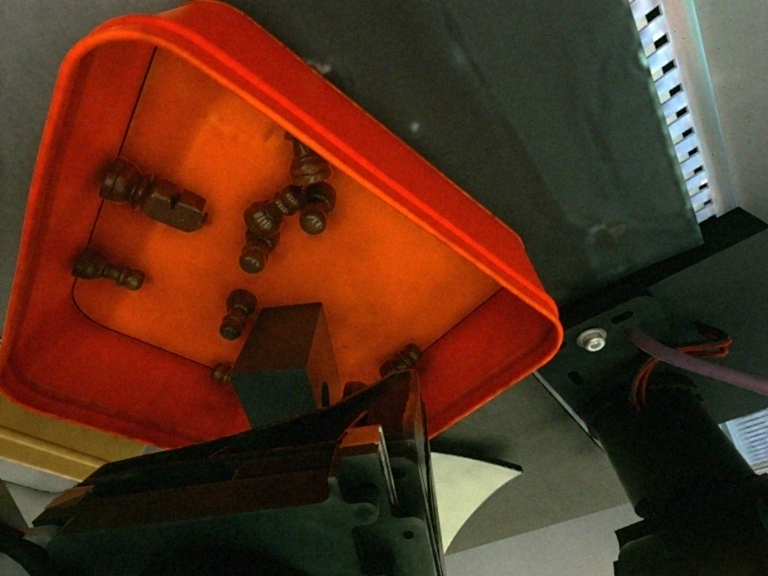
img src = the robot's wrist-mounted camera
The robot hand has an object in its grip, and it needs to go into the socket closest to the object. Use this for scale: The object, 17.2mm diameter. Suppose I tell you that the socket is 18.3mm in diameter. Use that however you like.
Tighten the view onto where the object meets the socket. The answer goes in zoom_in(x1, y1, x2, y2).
zoom_in(290, 350, 390, 450)
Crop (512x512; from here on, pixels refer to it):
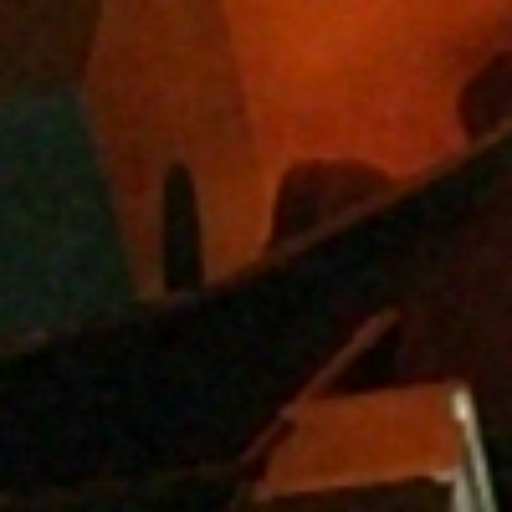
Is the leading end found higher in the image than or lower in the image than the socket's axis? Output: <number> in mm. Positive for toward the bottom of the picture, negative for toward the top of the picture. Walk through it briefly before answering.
Leading end at (302, 244), socket at (183, 251)
Gap along the axis ≈ 12.1 mm
Pushed straight in, it lands at (182, 256)
Its miss has a component of 5.4 px toward the bottom of the picture
Scale that way ≈ 10.41 px/mm
Offset = 5.4 / 10.41 = 0.5 mm
So: 0.5
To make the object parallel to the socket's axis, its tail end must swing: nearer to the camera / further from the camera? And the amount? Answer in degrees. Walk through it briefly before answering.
If it were straight, the object would be seen about 81° from end-on
It's seen about 66° from end-on
Its tail end leans 81 - 66 = 15° nearer to the camera, so its leading end points further from the camera
So: 15° further
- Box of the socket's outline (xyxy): [161, 158, 203, 347]
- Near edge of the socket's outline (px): (161, 253)
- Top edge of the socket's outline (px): (178, 157)
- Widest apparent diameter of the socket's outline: 190 px
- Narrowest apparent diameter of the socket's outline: 41 px
